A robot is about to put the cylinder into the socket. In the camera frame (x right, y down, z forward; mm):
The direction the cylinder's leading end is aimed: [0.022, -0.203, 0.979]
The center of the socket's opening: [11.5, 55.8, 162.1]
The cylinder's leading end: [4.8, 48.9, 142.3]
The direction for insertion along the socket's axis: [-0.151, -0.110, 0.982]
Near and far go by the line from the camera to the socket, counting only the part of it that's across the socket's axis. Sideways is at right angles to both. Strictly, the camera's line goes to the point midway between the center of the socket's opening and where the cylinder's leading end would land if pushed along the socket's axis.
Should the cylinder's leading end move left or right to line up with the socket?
right
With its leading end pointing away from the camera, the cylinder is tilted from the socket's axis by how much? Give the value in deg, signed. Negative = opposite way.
-1
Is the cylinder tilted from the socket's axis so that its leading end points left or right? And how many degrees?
11° right
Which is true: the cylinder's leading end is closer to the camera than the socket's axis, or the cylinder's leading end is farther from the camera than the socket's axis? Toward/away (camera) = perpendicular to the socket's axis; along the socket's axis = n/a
closer
